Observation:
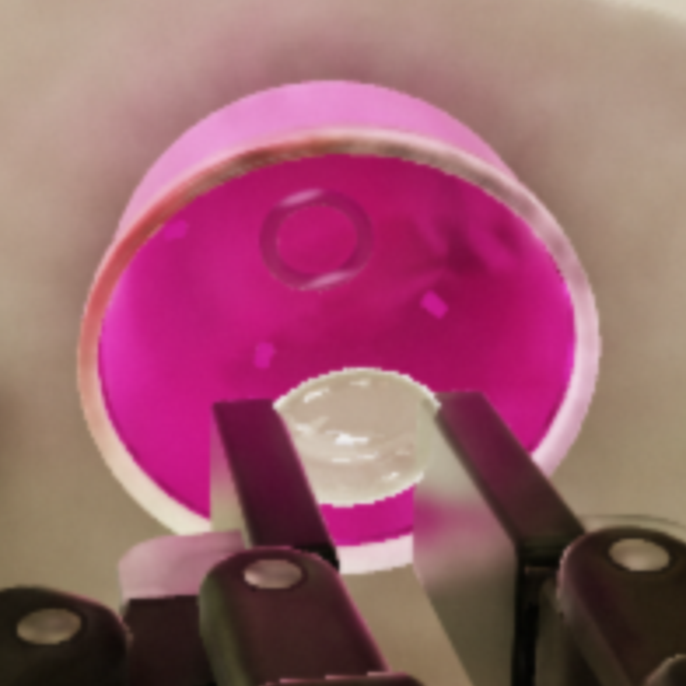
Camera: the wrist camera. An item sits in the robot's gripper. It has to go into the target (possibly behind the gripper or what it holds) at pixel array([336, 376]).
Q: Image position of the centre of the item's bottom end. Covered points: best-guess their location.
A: [348, 414]
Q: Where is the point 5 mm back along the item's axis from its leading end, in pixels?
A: [355, 452]
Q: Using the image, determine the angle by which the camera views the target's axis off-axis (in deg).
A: 33.3
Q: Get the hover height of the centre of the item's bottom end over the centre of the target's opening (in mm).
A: 8.1
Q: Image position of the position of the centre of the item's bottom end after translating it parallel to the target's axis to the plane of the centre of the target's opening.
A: [341, 374]
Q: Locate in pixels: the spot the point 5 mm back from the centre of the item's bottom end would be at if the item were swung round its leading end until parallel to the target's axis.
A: [352, 441]
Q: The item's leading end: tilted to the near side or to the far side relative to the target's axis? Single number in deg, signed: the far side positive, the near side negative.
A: -18.3
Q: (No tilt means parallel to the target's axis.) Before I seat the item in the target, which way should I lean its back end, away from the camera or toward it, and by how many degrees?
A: Toward the camera, by 18.3 degrees.
